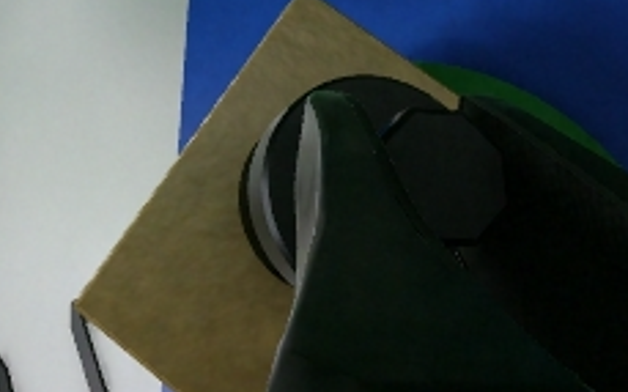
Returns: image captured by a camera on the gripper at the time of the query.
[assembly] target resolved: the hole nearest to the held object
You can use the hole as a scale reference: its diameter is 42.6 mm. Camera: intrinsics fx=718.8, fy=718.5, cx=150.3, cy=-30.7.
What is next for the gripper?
Move the held object 4.3 mm to the far side. Then guide it straight in.
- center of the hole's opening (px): (326, 201)
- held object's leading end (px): (352, 196)
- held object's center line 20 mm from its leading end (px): (388, 187)
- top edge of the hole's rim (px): (309, 112)
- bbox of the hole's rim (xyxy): [238, 112, 412, 298]
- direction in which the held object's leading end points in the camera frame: [-0.04, 0.37, 0.93]
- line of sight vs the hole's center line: 17°
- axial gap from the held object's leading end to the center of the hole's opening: 32.7 mm
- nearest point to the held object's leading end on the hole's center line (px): (373, 195)
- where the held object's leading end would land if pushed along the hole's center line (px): (308, 202)
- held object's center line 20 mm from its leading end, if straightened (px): (390, 191)
